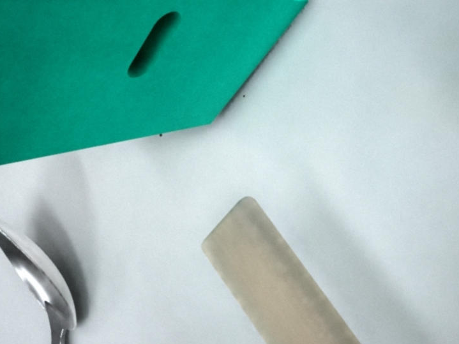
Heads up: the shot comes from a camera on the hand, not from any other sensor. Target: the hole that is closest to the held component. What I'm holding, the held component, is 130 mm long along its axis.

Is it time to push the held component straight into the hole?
No. Tilt the held component's back end 4° further from the camera, pivoting on its leading end. Move the held component 7 mm to the right and 5 mm nearer to the camera. Then push it straight in.

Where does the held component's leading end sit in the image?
(223, 219)

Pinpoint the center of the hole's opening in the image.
(153, 46)

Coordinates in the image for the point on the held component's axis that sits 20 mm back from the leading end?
(298, 326)

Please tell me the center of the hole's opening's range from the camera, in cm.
9.2 cm

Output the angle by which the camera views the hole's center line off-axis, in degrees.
60°

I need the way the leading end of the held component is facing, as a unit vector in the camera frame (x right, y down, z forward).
[-0.57, -0.77, 0.29]

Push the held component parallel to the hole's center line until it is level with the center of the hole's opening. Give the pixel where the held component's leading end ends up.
(126, 82)
